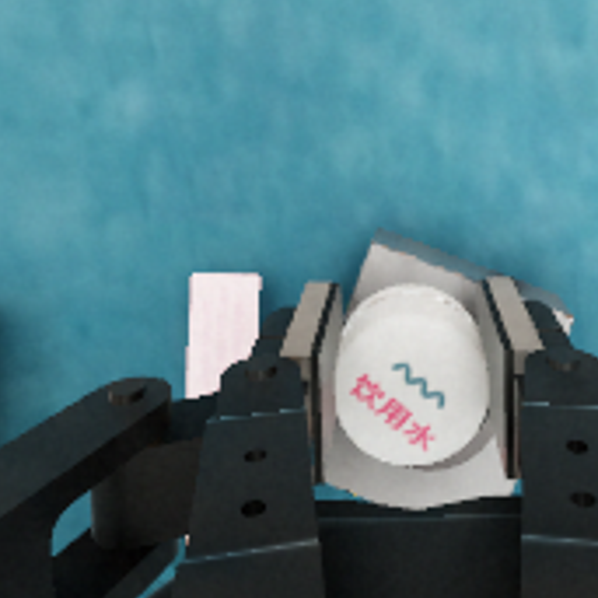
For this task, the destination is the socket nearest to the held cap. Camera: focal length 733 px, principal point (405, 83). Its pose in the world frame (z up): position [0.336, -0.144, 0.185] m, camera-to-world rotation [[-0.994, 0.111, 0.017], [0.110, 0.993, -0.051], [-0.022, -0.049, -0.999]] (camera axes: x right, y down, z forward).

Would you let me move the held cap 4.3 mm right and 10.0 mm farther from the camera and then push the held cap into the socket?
Not yet. Swing the held cap's rear end 8° closer to the camera, pivoting on its leading end. Then make that move, and guide it straight in.

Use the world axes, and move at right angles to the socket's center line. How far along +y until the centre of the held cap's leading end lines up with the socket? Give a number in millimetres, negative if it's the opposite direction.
+10.4

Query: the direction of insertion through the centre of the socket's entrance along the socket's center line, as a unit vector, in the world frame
[0.00, 0.00, -1.00]

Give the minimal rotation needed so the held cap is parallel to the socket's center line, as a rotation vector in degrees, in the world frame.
[8, 1, 0]

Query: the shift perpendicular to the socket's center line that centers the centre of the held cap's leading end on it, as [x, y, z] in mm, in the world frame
[-3.1, 10.4, 0.0]

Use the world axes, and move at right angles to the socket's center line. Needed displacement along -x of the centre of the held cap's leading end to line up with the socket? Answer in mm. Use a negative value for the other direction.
+3.1

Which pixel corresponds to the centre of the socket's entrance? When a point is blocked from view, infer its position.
(430, 395)

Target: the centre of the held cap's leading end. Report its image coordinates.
(410, 354)

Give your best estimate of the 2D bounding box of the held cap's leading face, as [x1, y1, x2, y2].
[339, 285, 481, 423]

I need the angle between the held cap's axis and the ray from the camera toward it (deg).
25°

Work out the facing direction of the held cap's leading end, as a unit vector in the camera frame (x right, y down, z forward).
[-0.01, -0.08, 1.00]

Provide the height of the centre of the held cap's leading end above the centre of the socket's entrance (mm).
4.3 mm

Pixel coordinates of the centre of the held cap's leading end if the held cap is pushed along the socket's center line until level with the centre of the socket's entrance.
(410, 348)

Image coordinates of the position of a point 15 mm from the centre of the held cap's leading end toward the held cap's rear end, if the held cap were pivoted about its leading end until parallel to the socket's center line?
(409, 379)
